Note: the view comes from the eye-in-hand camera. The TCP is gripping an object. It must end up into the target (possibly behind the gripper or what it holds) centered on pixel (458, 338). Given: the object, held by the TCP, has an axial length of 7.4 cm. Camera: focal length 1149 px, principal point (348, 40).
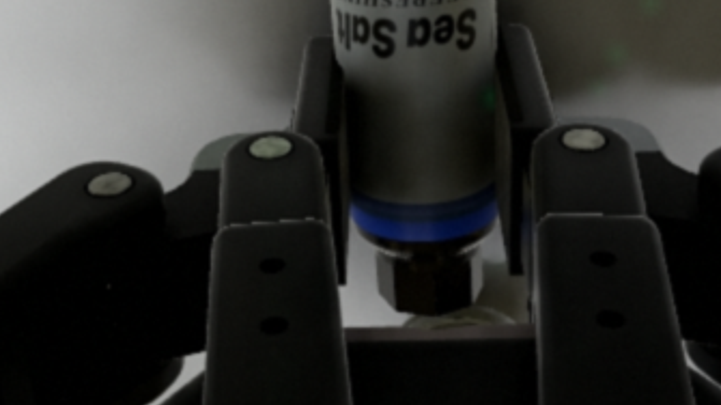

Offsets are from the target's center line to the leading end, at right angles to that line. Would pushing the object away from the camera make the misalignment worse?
Yes

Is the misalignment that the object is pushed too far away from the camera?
Yes

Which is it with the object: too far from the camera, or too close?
Too far from the camera, 1.8 mm.

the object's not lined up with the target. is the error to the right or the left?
to the left

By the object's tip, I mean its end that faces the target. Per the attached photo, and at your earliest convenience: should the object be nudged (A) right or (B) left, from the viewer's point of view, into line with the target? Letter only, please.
A

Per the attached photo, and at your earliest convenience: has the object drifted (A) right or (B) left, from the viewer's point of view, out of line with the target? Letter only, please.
B
